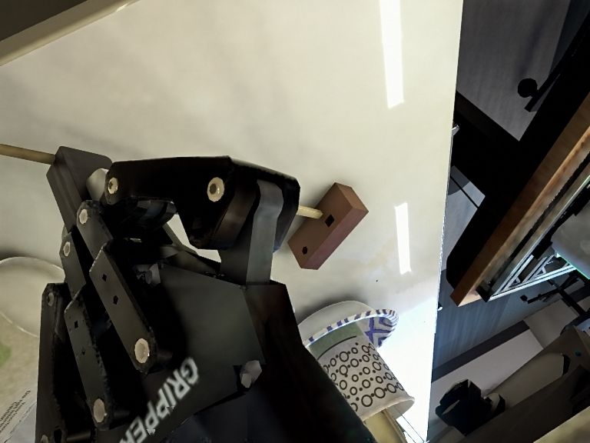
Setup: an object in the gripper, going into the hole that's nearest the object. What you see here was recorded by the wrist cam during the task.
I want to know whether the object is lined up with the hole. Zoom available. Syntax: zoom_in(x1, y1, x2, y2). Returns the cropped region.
zoom_in(250, 150, 350, 250)
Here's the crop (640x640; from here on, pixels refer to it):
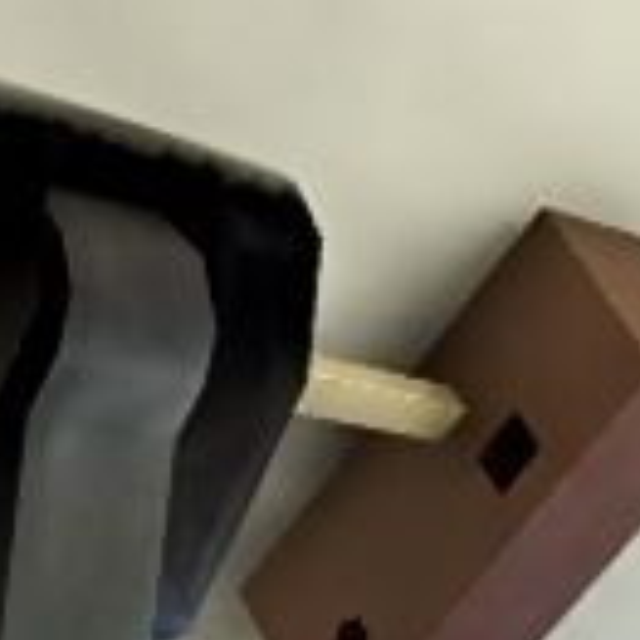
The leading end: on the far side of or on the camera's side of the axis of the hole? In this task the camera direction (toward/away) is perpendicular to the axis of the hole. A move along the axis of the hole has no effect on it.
Far side
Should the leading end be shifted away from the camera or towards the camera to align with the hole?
Towards
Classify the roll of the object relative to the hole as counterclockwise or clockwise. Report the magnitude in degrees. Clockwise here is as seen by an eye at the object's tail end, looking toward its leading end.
Unclear from this view: probably between 21 deg clockwise and 12 deg counterclockwise. I'd look again from closer, or from another side.
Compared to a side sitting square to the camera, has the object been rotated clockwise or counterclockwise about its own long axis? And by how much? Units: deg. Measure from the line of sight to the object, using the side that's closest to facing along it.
Hard to tell from this view: probably between 52 deg clockwise and 18 deg clockwise. A closer look or another angle would help.
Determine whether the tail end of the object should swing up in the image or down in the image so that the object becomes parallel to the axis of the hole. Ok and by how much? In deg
0 deg
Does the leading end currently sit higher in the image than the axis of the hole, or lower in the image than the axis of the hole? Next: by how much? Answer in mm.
Higher, 2.9 mm
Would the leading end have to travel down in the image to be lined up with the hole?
Yes
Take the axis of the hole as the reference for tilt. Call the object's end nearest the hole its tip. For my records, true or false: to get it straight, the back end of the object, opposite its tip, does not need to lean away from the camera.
False
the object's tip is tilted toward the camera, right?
no
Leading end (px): (442, 413)
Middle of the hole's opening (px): (508, 453)
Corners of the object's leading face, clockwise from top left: (446, 384), (466, 408), (437, 442), (417, 417)
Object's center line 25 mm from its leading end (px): (319, 387)
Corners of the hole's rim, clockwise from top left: (515, 408), (541, 449), (500, 498), (475, 457)
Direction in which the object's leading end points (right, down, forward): [0.60, 0.10, 0.80]
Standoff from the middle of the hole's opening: 1.8 mm
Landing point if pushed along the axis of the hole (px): (452, 415)
